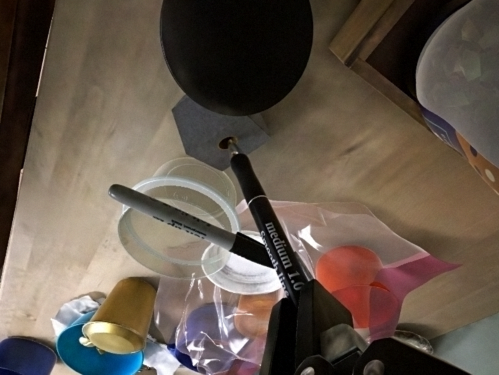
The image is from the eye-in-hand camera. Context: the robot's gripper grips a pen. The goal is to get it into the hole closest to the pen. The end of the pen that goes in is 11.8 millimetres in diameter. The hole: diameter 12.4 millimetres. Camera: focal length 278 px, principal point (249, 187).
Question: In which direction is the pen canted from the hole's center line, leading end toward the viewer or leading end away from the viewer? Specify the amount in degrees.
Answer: 15° away

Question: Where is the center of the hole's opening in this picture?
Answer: (228, 143)

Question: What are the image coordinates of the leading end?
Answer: (229, 141)

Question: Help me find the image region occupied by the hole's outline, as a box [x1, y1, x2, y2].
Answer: [218, 136, 237, 149]

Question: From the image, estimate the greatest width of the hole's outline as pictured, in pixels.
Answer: 19

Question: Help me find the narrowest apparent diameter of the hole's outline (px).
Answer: 11

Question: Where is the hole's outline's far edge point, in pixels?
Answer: (230, 147)

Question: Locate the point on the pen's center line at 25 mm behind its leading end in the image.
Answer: (242, 167)

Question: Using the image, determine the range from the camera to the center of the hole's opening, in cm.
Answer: 18.1 cm

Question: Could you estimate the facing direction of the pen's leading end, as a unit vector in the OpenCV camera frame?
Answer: [-0.32, -0.71, 0.62]

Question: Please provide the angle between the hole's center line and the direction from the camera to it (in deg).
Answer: 56

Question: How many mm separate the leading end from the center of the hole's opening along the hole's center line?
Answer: 0.4 mm

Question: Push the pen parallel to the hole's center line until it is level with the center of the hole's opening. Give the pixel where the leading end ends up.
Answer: (229, 140)
